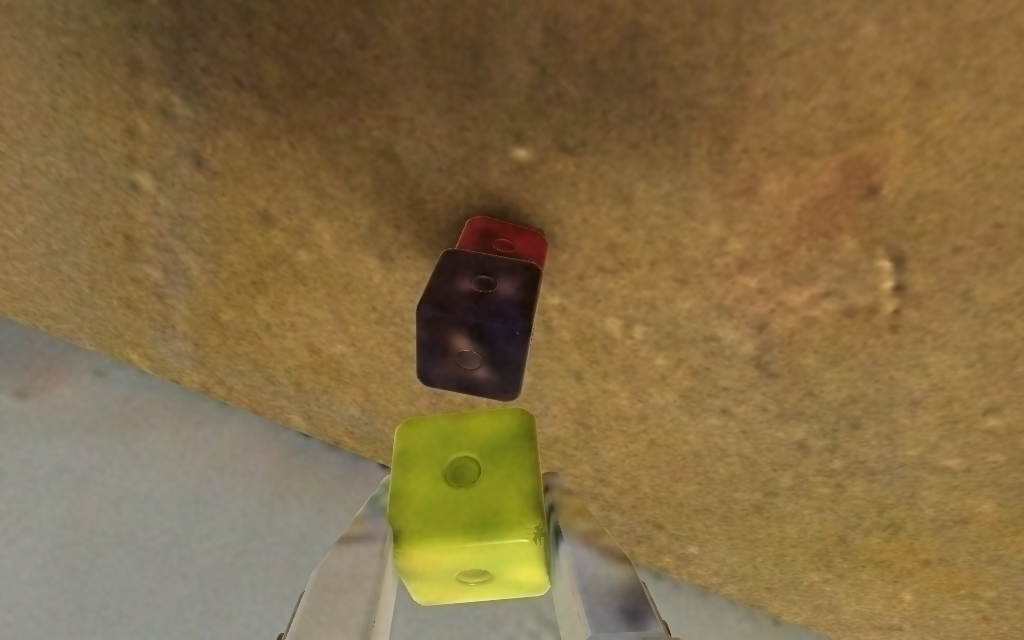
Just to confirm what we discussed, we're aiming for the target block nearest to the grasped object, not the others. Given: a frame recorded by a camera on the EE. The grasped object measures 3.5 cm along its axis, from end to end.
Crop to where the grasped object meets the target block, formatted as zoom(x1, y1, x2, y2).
zoom(310, 190, 760, 640)
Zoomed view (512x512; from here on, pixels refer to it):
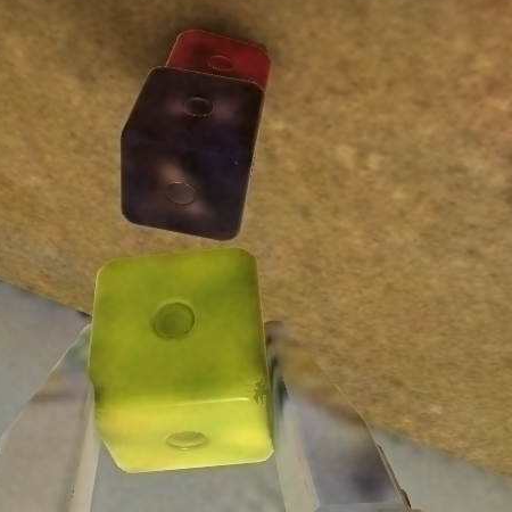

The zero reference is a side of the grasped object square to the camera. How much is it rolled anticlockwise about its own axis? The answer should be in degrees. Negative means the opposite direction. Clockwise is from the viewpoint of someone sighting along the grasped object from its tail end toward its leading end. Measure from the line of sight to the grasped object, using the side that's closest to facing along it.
+7.6

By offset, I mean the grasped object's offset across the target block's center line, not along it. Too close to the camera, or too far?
Too close.

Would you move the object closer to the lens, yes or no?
No

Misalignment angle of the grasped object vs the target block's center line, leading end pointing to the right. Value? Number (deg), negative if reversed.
-13.3

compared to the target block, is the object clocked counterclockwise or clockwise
counterclockwise

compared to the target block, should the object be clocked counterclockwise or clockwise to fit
clockwise

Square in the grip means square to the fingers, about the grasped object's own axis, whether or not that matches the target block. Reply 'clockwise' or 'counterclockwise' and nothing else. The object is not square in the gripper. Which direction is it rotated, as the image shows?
counterclockwise

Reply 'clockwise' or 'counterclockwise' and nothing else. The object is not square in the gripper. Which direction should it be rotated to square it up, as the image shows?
clockwise

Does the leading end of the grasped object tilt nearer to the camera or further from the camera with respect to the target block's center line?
Nearer

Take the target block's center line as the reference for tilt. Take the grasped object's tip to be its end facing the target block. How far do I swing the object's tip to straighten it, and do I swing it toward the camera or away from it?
2.1°, away from the camera

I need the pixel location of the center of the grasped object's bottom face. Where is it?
[185, 290]

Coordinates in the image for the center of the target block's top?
[180, 194]

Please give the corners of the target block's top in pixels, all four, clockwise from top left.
[119, 136], [248, 161], [234, 246], [120, 224]

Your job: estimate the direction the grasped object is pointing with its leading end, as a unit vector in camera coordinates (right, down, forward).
[-0.05, -0.72, 0.70]

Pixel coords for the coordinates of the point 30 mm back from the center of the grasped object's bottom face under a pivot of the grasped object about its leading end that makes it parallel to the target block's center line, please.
[154, 407]

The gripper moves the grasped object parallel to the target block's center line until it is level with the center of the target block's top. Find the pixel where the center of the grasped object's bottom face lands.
[210, 198]
